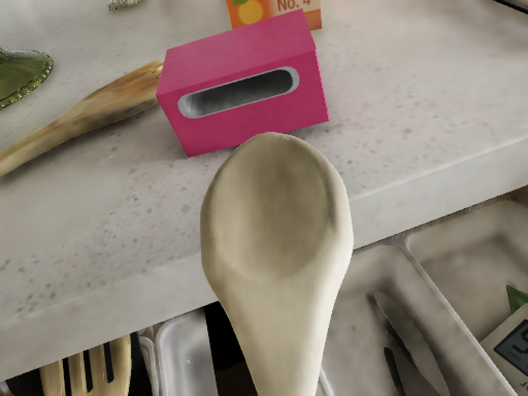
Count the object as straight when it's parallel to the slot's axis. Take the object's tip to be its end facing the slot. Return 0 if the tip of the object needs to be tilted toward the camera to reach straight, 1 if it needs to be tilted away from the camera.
1
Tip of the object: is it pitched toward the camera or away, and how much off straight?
Toward, 11°
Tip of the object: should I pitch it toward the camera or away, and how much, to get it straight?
Away, 11°
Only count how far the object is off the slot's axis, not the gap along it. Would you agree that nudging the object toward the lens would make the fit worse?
Yes
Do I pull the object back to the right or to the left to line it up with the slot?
left
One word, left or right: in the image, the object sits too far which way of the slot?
right
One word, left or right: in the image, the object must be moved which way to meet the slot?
left
